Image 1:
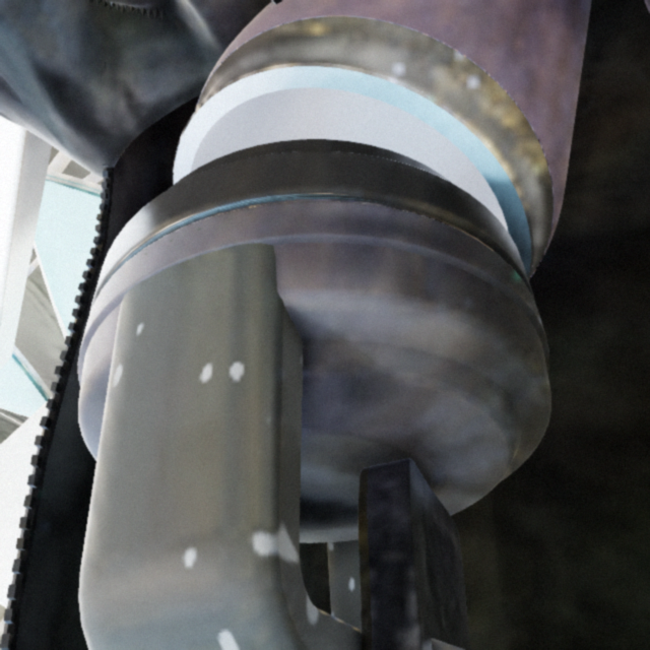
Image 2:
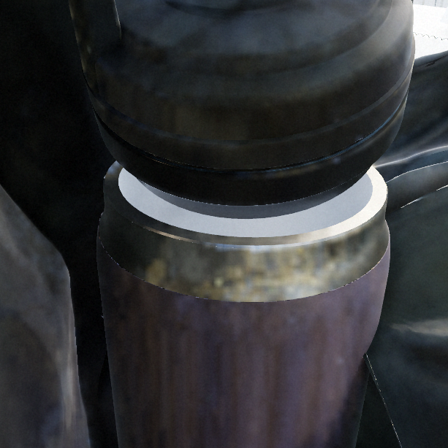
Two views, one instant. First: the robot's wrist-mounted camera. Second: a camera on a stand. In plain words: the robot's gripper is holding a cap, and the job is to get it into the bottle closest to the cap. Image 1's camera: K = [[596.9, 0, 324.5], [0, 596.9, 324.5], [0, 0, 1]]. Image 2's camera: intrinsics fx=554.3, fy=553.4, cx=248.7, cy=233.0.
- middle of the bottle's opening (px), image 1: (339, 245)
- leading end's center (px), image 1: (313, 293)
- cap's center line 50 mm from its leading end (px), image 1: (320, 553)
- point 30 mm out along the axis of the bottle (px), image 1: (288, 351)
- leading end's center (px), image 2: (251, 122)
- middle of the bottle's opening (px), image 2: (246, 175)
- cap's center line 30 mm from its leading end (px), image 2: (245, 16)
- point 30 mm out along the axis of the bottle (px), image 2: (250, 66)
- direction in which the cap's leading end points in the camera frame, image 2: [0.04, 0.64, 0.76]
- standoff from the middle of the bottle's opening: 15 mm
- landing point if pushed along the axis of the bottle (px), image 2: (249, 175)
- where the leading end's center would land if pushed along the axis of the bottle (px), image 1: (338, 243)
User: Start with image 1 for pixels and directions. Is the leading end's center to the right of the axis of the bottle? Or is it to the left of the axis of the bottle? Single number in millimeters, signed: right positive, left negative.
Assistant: 0
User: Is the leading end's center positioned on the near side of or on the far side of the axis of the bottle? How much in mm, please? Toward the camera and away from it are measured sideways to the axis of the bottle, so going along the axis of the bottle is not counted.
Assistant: near side, 1 mm
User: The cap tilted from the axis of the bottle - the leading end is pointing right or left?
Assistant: left
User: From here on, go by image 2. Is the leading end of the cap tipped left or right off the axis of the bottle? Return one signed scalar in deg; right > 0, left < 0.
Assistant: 4
